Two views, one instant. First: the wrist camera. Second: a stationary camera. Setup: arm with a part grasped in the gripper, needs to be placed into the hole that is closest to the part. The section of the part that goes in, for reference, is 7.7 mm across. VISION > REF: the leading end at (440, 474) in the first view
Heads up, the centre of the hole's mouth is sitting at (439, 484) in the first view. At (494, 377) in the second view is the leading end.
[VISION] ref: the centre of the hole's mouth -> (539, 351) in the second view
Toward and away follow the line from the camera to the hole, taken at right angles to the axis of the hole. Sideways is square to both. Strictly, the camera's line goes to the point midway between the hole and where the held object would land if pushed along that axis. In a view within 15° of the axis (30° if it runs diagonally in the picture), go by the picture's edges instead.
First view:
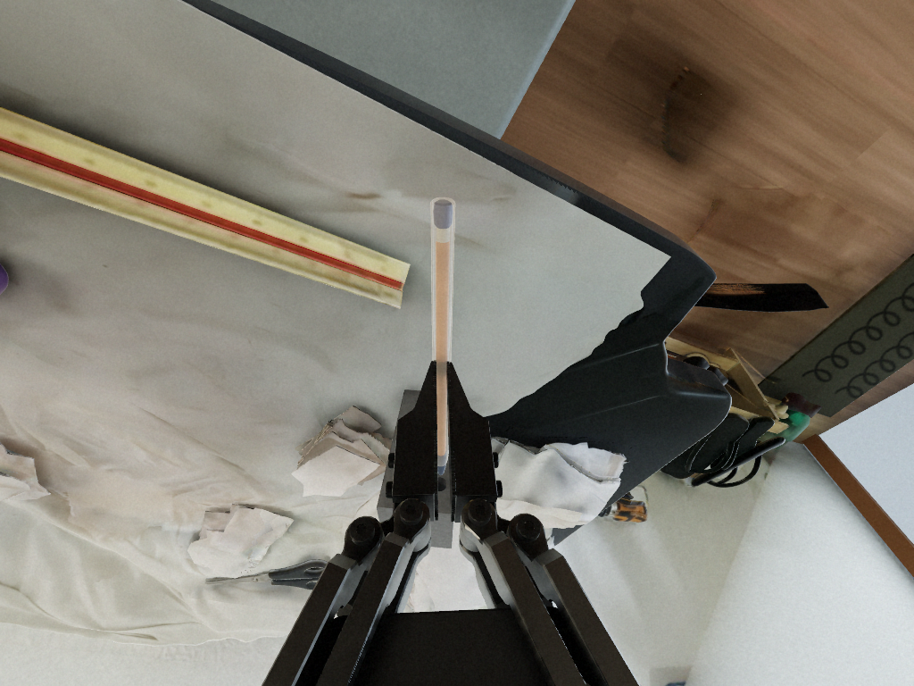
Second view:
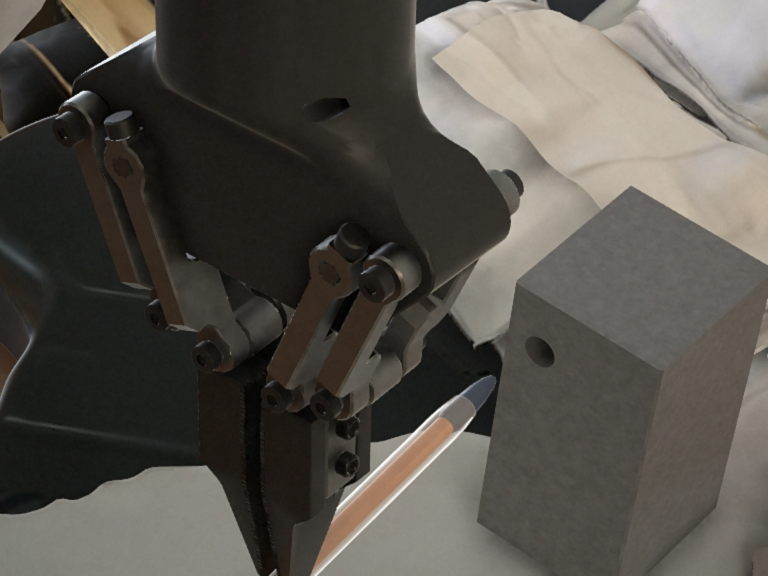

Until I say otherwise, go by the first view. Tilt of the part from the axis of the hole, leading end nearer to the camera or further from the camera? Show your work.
If it were straight, the part would be seen about 29° from end-on
It's seen about 35° from end-on
Its tail end leans 35 - 29 = 6° further from the camera, so its leading end points nearer to the camera
Final answer: Nearer
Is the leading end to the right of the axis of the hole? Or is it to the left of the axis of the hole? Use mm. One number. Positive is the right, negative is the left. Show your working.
Leading end at (440, 474), hole at (439, 484)
Gap along the axis ≈ 17.2 mm
Pushed straight in, it lands at (440, 490)
Its miss has a component of 1.1 px to the right
Scale that way ≈ 1.77 px/mm
Offset = 1.1 / 1.77 = 0.6 mm
Final answer: 0.6
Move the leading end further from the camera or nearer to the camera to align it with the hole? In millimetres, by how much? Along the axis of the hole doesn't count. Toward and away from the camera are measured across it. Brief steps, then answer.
The first view: leading end at (440, 474), hole at (439, 484)
The second view: leading end at (494, 377), hole at (539, 351)
Let g be the gap along the axis, d the offset away from the first view's camera, and s the offset to the right in the first view
s ≈ 0.6 mm
In the first view it looks 4.9 mm out along the axis: 0.47 g + 0.88 d = 4.9
In the second view it looks 11.8 mm out along the axis: 0.79 g + 0.52 d + 0.33 s = 11.8
Solving: g = 17.0 mm, d = -3.5 mm
Final answer: Further, 3.5 mm
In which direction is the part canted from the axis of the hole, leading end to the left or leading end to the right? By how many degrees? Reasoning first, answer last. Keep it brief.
Leading end at (440, 474)
50 mm back along its center line: (441, 408)
If it were straight, that would be at (441, 416)
The difference has a component of 0.6 px to the left
At about 2.22 px/mm, that's 0.6 / 2.22 = 0.3 mm
Its tail end leans asin(0.3 / 50) = 0° that way
Final answer: 0°
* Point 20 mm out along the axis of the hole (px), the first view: (439, 465)
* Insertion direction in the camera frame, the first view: [-0.04, 0.74, 0.67]
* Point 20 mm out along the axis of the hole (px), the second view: (488, 396)
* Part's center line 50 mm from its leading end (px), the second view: (358, 509)
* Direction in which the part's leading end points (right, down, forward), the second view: [0.62, -0.57, 0.54]
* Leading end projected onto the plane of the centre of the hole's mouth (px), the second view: (538, 339)
